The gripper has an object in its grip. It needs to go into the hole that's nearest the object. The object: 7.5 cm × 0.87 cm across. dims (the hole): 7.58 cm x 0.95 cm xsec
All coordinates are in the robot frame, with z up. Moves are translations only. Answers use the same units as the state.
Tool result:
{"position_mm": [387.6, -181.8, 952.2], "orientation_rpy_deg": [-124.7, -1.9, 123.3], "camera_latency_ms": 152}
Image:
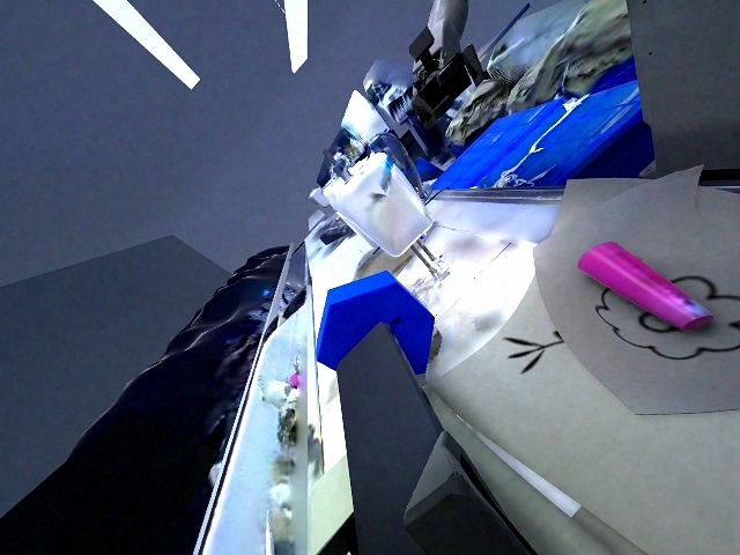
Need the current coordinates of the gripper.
[387.6, -181.8, 952.2]
